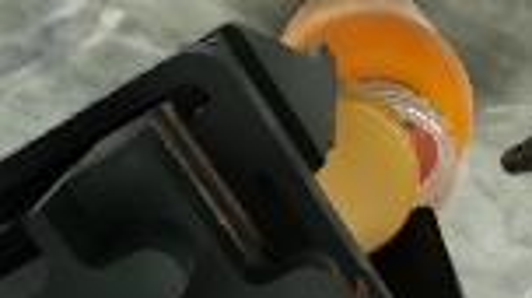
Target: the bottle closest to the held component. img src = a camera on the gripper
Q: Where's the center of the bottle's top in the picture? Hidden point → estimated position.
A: (384, 178)
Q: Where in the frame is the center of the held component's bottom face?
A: (326, 161)
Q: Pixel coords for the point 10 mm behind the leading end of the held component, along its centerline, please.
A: (328, 177)
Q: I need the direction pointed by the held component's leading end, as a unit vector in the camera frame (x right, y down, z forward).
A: [-0.05, -0.20, 0.98]
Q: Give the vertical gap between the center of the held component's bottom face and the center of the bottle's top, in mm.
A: 4.6 mm
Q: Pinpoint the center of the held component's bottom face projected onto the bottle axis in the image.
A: (386, 186)
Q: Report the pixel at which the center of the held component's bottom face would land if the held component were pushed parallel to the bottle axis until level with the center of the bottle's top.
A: (326, 153)
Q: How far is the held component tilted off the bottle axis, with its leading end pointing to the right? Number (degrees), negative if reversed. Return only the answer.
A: -2
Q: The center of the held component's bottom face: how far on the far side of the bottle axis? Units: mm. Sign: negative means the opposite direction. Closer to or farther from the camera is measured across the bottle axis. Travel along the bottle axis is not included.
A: -8.2
